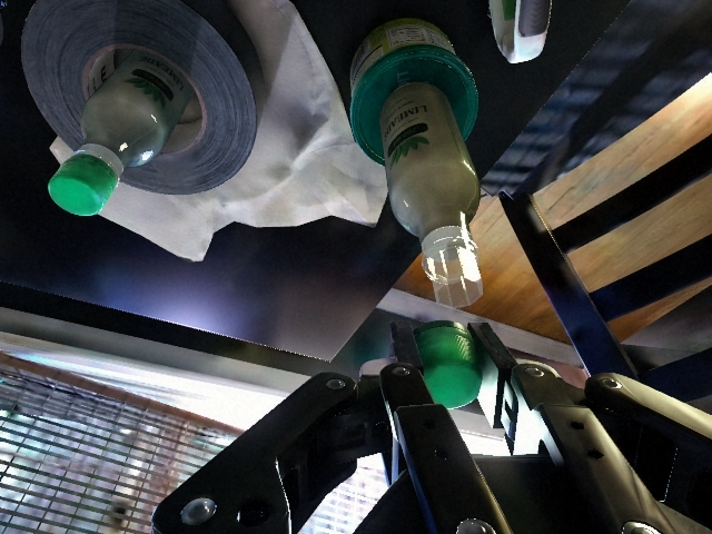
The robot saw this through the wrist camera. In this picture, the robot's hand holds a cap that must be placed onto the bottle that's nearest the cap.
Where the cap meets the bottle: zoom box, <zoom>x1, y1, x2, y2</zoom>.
<zoom>370, 230, 560, 420</zoom>
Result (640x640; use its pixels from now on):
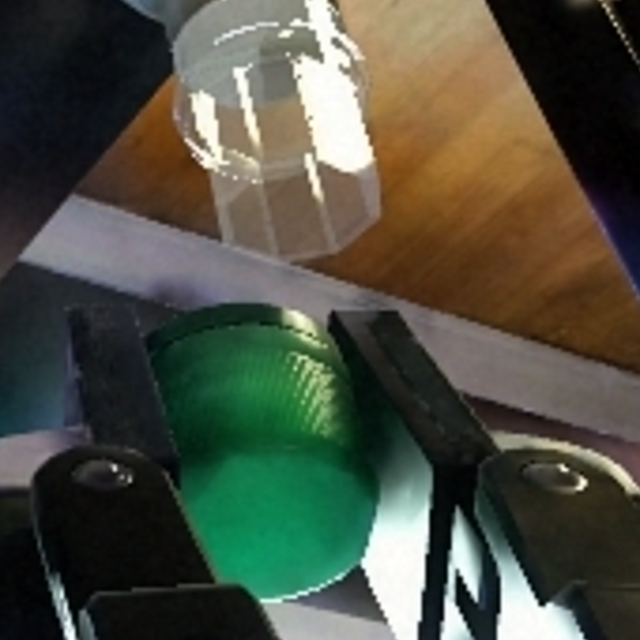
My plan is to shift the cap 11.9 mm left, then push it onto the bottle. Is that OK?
Not yet. That move goes the wrong way. Tilt the cap's tail end 11° to the far side, pivoting on its leading end. Shift the cap 11.9 mm right. Then guide it straight on.
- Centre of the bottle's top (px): (298, 210)
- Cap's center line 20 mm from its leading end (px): (260, 523)
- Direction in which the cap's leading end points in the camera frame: [0.01, -0.57, 0.82]
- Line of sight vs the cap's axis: 46°
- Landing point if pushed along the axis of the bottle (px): (202, 230)
